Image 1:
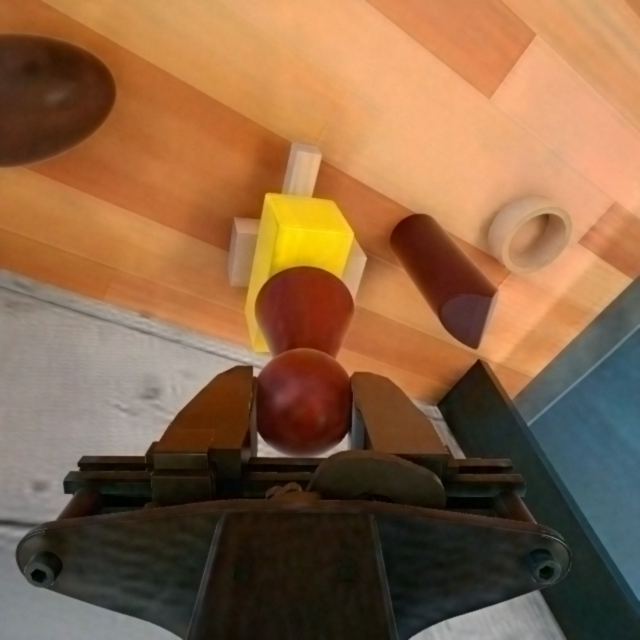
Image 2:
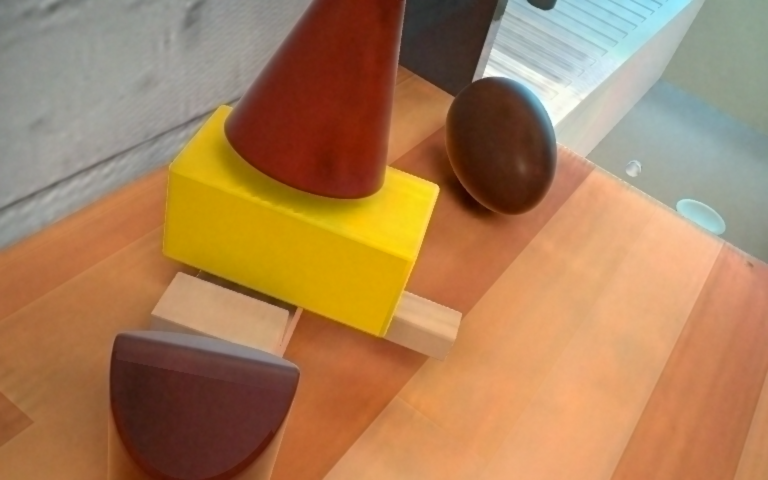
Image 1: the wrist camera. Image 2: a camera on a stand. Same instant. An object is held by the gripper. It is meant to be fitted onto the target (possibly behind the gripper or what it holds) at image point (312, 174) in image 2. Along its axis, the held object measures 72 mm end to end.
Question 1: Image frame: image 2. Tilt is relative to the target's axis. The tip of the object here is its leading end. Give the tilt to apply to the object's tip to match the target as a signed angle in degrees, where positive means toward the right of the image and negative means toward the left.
+7.1°
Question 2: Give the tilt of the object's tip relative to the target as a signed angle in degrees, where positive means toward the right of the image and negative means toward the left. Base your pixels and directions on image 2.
-7.1°
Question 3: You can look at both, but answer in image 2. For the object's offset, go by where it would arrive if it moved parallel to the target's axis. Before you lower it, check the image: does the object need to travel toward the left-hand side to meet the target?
No
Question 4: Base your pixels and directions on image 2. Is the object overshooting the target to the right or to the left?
left
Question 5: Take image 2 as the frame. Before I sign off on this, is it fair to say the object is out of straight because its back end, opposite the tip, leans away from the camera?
Yes
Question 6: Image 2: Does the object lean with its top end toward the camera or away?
away
